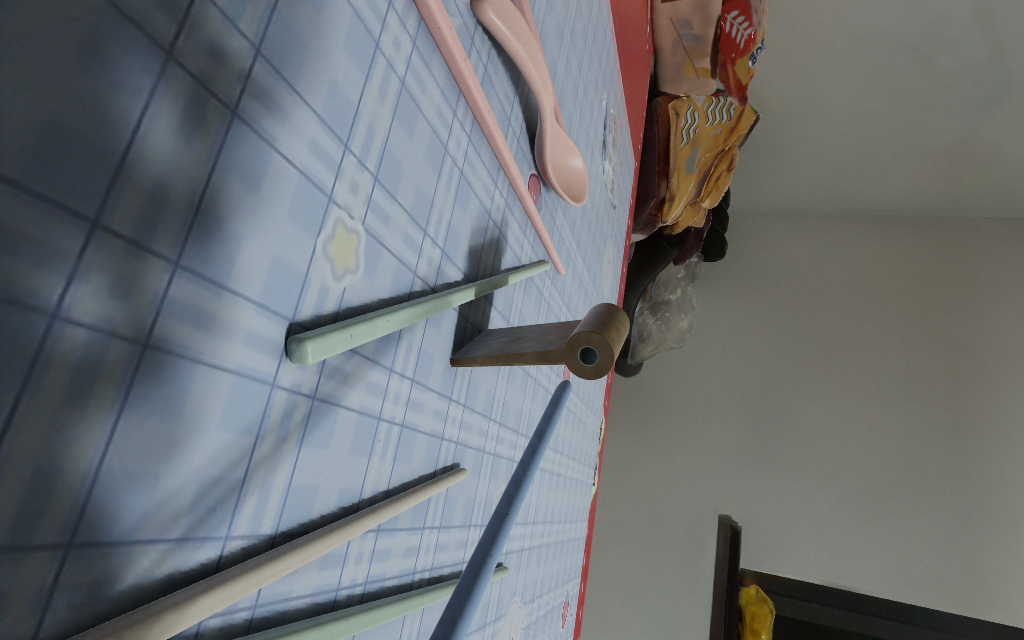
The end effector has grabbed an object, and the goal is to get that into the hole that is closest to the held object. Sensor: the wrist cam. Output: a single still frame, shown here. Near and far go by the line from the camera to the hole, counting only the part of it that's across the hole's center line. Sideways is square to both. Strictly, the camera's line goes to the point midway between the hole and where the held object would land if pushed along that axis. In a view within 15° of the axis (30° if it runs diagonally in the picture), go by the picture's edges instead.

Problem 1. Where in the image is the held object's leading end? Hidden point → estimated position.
[567, 381]
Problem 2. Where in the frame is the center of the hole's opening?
[588, 356]
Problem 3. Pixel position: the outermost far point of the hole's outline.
[583, 363]
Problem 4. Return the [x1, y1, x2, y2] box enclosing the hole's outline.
[578, 347, 597, 365]
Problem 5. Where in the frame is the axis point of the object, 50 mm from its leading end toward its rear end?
[519, 485]
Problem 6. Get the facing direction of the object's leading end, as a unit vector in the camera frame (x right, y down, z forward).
[0.34, -0.47, 0.81]
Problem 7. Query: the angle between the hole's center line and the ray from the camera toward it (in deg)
24°
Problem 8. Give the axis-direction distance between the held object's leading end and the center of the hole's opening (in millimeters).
23 mm
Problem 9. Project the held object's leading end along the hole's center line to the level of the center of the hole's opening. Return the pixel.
[582, 357]
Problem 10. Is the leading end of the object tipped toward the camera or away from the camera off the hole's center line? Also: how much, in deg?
Toward, 10°
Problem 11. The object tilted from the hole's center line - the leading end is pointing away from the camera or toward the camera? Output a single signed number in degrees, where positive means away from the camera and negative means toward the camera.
-10
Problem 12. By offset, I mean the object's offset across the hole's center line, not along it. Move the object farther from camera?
No
